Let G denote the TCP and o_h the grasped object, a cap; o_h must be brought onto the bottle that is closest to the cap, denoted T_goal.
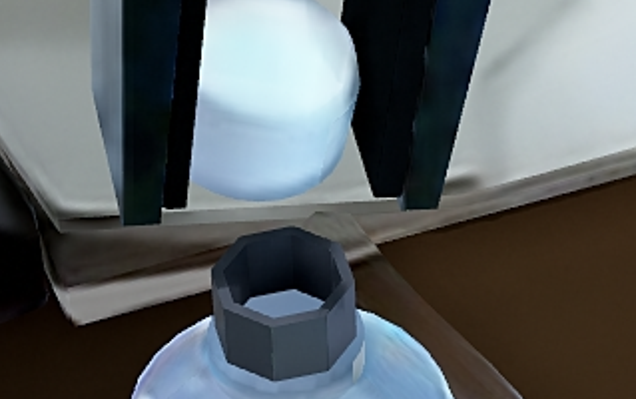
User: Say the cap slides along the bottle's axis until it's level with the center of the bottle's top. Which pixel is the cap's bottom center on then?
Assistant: (261, 293)

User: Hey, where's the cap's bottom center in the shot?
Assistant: (250, 124)

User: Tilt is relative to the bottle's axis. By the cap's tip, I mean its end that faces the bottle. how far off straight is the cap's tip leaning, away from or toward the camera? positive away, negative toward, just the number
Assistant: +9.9°

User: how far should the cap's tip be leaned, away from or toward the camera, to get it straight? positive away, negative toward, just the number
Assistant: -9.9°

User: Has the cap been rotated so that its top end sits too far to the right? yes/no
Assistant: yes

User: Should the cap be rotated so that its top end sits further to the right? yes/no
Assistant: no

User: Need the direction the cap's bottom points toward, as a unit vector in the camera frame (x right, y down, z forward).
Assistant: [-0.11, 0.58, 0.80]

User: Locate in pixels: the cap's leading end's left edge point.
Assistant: (152, 119)

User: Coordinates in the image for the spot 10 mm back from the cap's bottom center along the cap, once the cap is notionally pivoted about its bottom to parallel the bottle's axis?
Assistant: (245, 55)

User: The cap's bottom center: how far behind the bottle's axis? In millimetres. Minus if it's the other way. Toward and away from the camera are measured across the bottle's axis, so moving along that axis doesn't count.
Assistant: -2.9

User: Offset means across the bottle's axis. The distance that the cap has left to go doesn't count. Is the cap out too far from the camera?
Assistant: No

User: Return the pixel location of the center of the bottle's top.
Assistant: (282, 274)

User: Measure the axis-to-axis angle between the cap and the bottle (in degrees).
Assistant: 13.9 deg
